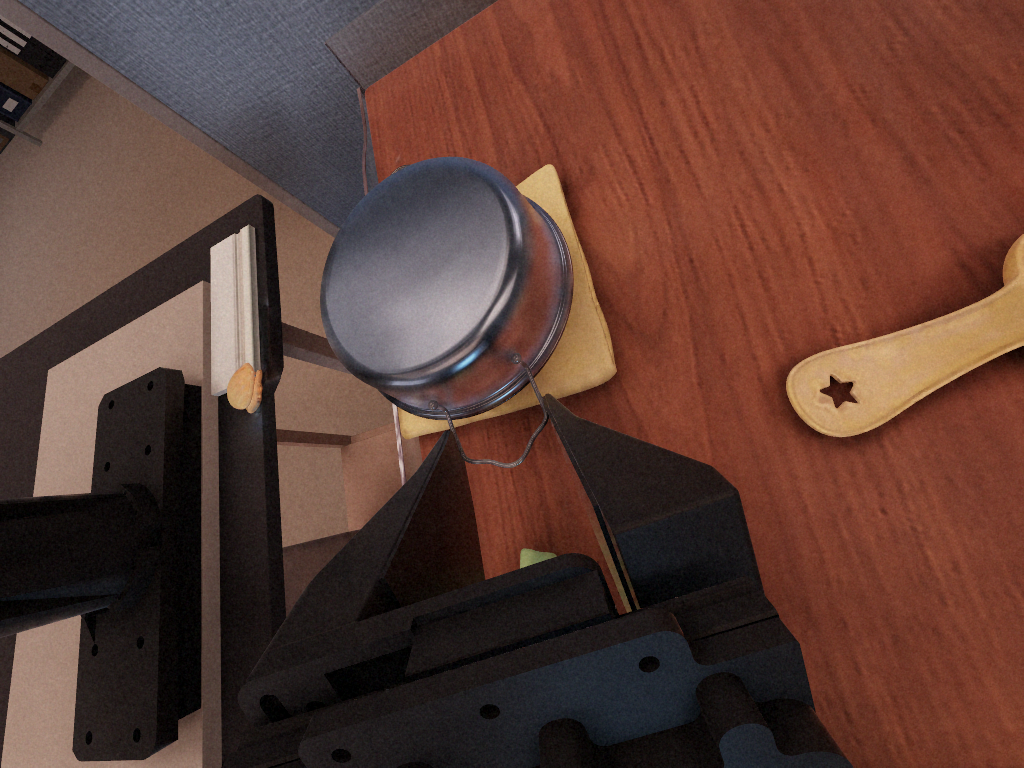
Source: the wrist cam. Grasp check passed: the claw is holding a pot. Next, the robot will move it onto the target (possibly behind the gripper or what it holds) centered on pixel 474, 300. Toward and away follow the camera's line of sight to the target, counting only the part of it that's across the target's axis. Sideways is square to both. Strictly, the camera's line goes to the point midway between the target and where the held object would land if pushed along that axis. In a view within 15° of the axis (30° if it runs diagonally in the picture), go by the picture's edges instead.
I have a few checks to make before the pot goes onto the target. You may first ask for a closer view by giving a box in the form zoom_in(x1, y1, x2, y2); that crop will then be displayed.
zoom_in(240, 0, 750, 510)
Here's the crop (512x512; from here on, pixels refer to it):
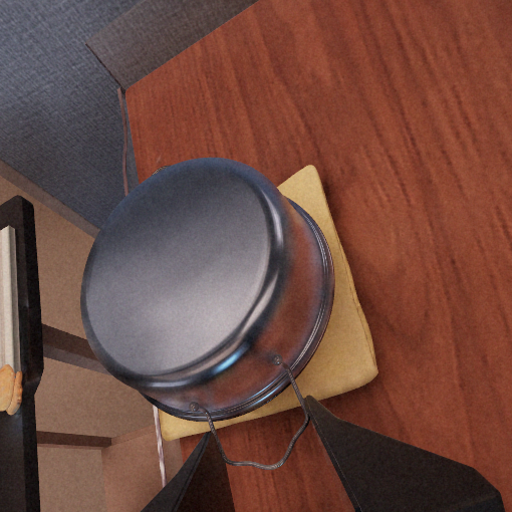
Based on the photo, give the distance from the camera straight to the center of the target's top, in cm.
18.8 cm
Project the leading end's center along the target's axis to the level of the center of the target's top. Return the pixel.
(237, 317)
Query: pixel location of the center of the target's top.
(235, 301)
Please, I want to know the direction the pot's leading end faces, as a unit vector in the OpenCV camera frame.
[0.37, 0.20, 0.91]
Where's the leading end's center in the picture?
(216, 301)
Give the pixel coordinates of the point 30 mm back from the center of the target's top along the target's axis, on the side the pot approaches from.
(200, 273)
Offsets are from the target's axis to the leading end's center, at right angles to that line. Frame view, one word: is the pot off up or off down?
down
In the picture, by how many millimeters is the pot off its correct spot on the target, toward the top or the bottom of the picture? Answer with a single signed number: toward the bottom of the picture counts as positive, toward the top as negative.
+4.9 mm
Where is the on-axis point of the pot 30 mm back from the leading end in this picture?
(172, 266)
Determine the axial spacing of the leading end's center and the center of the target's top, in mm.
19.7 mm
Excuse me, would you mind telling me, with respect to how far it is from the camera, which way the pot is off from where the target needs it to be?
Too near the camera
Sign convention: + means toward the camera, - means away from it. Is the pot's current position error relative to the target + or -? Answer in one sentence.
The error is +.
